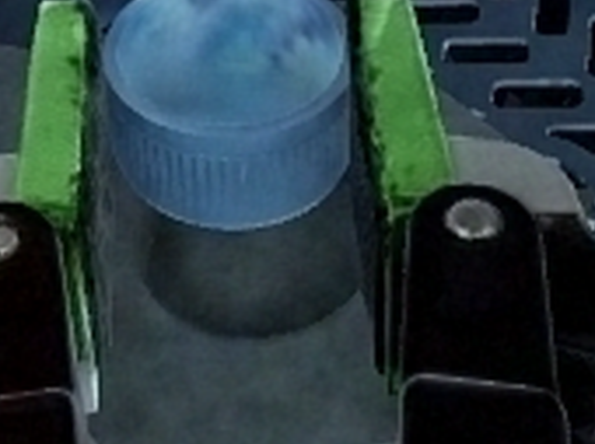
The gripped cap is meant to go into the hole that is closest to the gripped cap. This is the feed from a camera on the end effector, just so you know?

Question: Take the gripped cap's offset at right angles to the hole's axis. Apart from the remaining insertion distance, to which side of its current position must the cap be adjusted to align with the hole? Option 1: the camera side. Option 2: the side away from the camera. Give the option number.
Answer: 2

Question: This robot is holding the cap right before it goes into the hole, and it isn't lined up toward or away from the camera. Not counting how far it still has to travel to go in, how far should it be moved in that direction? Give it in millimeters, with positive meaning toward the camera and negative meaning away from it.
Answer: -2.4 mm

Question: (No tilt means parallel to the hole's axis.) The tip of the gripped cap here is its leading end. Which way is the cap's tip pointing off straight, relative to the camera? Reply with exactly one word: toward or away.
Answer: toward

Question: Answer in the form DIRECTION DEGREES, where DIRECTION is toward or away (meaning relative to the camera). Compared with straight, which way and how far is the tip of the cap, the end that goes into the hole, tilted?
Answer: toward 5

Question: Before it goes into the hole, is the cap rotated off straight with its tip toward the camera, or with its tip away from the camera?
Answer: It's rotated with its tip toward the camera.

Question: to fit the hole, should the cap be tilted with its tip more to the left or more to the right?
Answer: right
